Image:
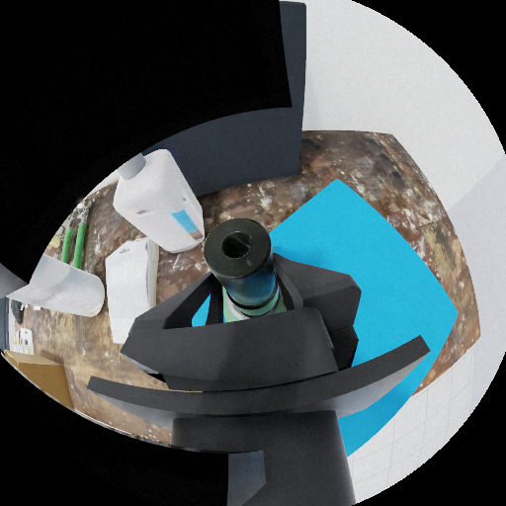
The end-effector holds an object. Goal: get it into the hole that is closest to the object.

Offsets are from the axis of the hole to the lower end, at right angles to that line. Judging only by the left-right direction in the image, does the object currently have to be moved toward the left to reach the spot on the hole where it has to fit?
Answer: Yes

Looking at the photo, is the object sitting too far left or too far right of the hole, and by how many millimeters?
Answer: Too far right, 4 mm

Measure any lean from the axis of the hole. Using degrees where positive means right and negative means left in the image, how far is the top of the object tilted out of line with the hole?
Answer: -2°

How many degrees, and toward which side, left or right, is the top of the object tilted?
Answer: 2 degrees, left

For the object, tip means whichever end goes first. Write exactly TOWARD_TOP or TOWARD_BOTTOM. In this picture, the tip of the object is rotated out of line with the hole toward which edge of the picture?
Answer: TOWARD_BOTTOM
